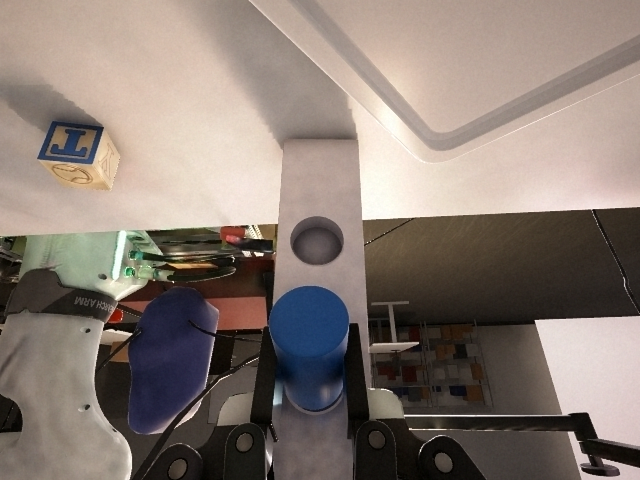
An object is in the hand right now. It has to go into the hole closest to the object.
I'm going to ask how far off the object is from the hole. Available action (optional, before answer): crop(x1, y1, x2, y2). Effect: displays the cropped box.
crop(210, 260, 410, 460)
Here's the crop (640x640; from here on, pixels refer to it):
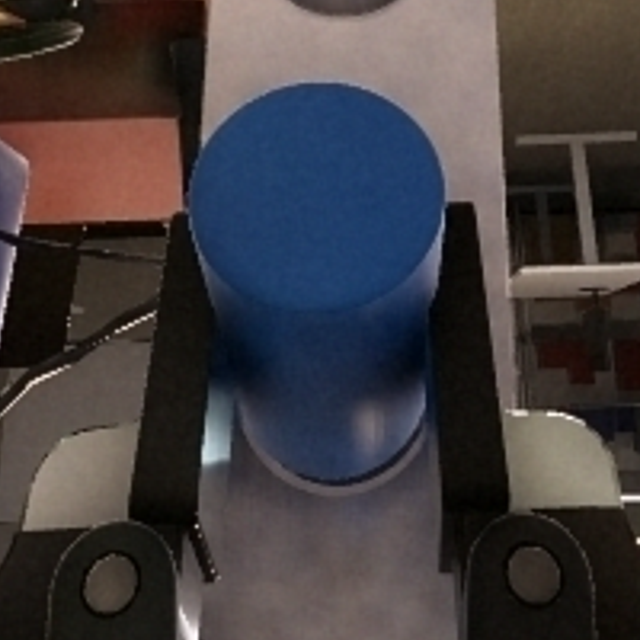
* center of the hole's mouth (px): (336, 379)
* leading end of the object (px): (332, 378)
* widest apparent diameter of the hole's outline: 224 px
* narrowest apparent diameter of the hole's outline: 204 px
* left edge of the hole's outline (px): (234, 379)
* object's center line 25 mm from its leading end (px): (327, 308)
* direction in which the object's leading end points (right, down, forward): [0.02, 0.69, 0.72]
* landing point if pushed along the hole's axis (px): (333, 378)
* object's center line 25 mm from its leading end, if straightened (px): (329, 378)
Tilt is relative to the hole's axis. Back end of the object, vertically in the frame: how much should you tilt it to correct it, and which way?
20°, down
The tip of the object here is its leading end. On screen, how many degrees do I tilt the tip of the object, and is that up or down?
20°, up
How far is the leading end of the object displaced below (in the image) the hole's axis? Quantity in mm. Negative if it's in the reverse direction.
-0.2
